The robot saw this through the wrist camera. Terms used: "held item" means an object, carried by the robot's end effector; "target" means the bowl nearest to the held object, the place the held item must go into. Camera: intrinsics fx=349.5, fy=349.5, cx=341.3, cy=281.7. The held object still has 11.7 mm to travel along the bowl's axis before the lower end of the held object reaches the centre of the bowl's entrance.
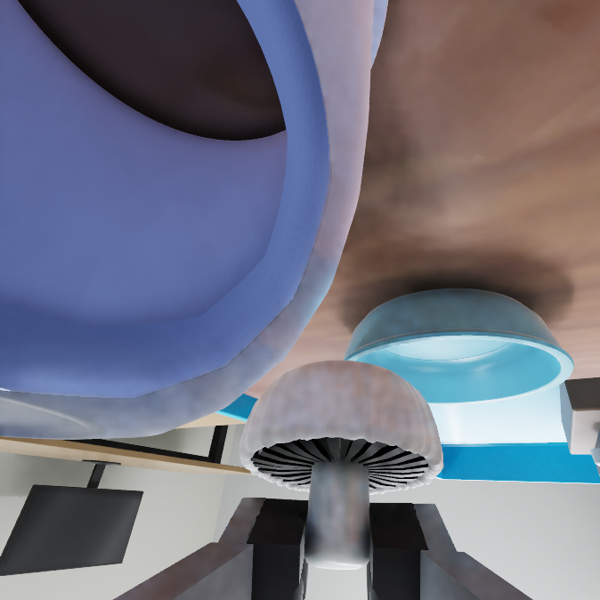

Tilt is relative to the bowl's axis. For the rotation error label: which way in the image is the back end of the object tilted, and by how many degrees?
Right, 2°
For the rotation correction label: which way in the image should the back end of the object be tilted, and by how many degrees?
Left, 2°
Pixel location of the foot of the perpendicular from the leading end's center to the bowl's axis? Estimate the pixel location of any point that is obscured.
[451, 417]
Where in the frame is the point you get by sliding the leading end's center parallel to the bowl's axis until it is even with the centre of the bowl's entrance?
[345, 349]
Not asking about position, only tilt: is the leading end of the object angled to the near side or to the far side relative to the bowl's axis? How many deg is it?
11° to the far side
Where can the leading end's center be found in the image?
[343, 391]
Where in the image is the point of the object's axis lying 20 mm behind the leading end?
[340, 476]
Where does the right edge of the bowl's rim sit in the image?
[556, 380]
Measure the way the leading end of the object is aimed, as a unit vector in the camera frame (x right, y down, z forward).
[0.04, -0.73, 0.68]
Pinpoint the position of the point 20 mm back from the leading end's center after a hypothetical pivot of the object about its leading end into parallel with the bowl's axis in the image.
[338, 479]
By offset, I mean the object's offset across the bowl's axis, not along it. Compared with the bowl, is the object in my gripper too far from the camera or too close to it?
It's too close to the camera.
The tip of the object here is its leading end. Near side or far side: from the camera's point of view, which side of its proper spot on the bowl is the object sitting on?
Near side
